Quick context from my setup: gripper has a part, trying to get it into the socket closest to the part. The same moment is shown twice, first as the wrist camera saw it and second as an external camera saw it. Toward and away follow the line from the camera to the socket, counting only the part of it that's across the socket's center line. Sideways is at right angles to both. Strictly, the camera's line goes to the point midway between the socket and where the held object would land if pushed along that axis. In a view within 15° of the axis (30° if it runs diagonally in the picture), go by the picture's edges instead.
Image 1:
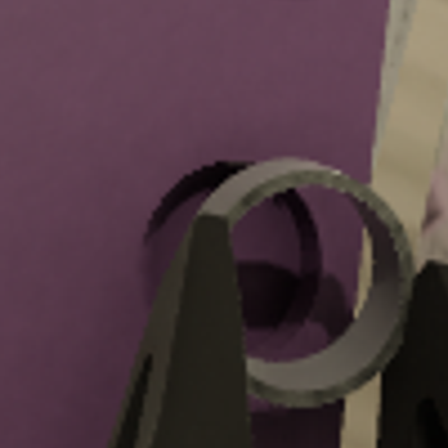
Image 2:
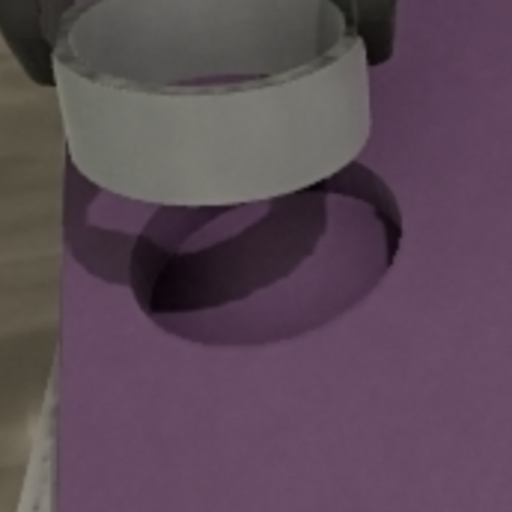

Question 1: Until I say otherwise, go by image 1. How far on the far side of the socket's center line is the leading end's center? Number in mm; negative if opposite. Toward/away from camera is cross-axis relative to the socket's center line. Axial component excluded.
+0.1
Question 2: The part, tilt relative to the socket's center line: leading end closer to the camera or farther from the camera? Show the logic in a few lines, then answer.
Leading end at [285, 266]
10 mm back along its center line: [307, 284]
If it were straight, that would be at [322, 270]
The difference has a component of 12.8 px closer to the camera
At about 7.33 px/mm, that's 12.8 / 7.33 = 1.7 mm
Its tail end leans asin(1.7 / 10) = 10° that way, so its leading end points farther from the camera
=> Farther
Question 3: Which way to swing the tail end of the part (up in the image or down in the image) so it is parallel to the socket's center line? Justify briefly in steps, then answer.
Leading end at [285, 266]
10 mm back along its center line: [307, 284]
If it were straight, that would be at [322, 270]
The difference has a component of 16.0 px down in the image
At about 8.76 px/mm, that's 16.0 / 8.76 = 1.8 mm
Its tail end leans asin(1.8 / 10) = 10° that way, so its leading end points up in the image
=> Up
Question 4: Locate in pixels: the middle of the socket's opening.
[234, 261]
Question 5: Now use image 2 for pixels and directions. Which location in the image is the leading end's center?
[224, 129]
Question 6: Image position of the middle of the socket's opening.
[267, 241]
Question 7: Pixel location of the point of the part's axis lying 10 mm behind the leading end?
[212, 35]
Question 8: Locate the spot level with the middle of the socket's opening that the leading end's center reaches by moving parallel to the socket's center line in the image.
[266, 242]
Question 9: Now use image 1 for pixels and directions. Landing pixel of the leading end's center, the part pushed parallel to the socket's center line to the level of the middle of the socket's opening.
[235, 261]
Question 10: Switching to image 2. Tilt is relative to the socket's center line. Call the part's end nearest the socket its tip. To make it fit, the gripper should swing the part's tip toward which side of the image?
Right
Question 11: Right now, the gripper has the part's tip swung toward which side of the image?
Left
